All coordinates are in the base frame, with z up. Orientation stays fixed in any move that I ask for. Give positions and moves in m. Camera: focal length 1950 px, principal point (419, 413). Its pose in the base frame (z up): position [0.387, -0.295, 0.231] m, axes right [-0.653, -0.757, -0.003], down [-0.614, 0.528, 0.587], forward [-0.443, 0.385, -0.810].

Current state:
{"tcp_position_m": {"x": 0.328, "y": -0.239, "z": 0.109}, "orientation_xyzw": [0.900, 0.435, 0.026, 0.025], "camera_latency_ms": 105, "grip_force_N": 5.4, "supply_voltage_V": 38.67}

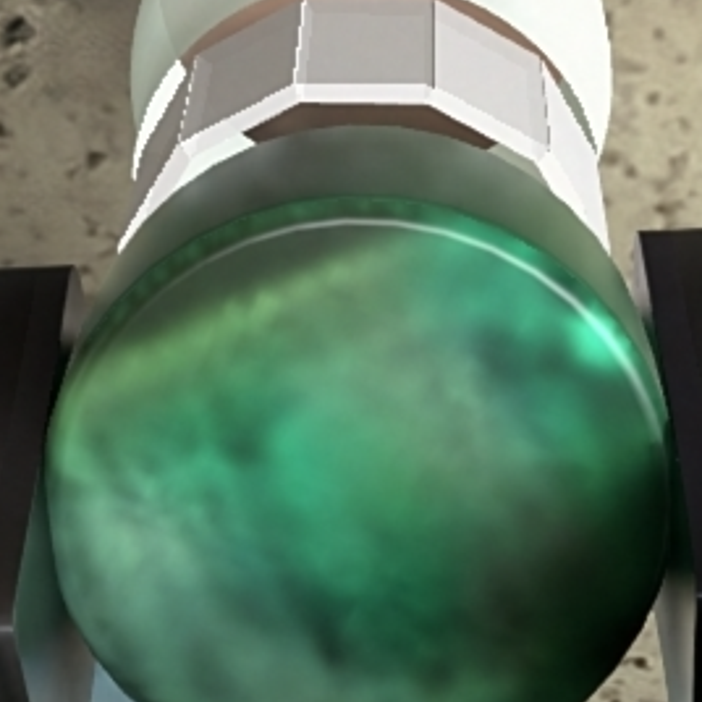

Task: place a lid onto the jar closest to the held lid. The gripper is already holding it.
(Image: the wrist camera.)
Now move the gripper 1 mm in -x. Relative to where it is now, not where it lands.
{"x": -0.001, "y": 0.000, "z": 0.000}
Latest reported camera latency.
105 ms
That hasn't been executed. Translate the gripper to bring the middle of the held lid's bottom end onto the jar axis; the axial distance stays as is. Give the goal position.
{"x": 0.332, "y": -0.242, "z": 0.109}
